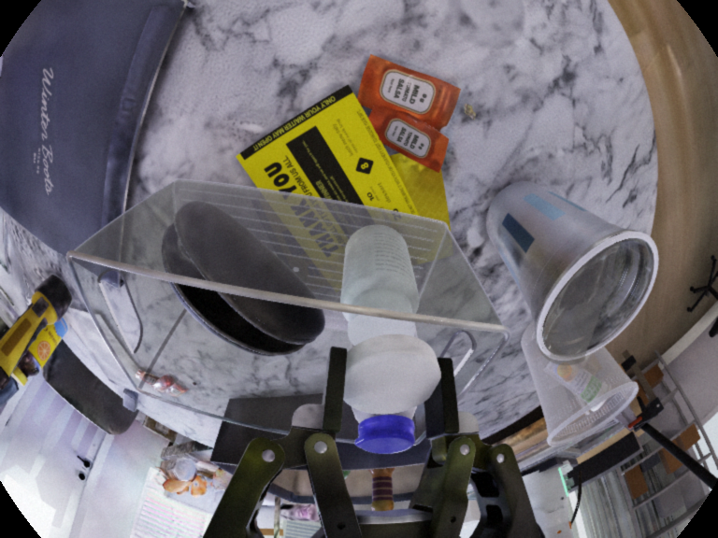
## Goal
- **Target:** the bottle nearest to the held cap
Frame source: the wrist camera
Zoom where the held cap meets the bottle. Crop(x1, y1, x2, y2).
crop(290, 210, 520, 440)
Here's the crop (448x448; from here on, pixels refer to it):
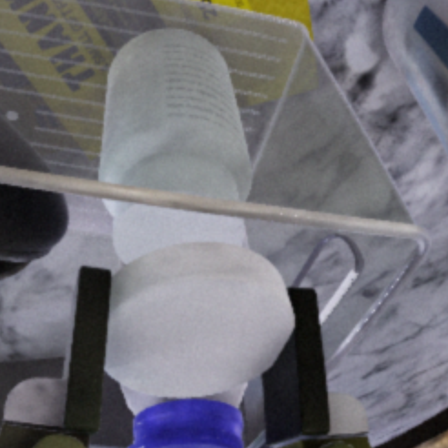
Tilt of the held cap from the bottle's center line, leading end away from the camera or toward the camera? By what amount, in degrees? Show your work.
If it were straight, the held cap would be seen about 54° from end-on
It's seen about 50° from end-on
Its back end leans 54 - 50 = 4° toward the camera, so its leading end points away from the camera
=> Away, 4°
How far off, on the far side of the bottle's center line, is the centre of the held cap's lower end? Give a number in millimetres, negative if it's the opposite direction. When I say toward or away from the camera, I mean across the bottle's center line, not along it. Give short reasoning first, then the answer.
Leading end at (191, 311), bottle at (178, 240)
Gap along the axis ≈ 37.1 mm
Pushed straight on, it lands at (183, 207)
Its miss has a component of 31.9 px toward the camera
Scale that way ≈ 2.35 px/mm
Offset = 31.9 / 2.35 = 13.6 mm
=> -13.6
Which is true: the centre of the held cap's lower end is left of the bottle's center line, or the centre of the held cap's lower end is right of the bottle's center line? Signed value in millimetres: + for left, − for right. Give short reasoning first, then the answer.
Leading end at (191, 311), bottle at (178, 240)
Gap along the axis ≈ 37.1 mm
Pushed straight on, it lands at (183, 207)
Its miss has a component of 6.8 px right
Scale that way ≈ 3.36 px/mm
Offset = 6.8 / 3.36 = 2.0 mm
=> -2.0
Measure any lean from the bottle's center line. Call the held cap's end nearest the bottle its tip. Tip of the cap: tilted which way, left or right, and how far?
3° to the left
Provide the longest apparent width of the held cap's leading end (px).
191 px
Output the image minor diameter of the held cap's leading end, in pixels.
123 px
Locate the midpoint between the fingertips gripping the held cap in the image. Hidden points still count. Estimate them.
(192, 286)
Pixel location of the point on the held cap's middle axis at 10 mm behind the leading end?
(196, 343)
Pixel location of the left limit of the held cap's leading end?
(96, 321)
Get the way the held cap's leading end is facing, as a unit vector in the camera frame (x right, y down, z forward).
[-0.04, -0.48, 0.88]
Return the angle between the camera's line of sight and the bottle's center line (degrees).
47°
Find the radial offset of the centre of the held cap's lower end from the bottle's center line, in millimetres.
13.7 mm
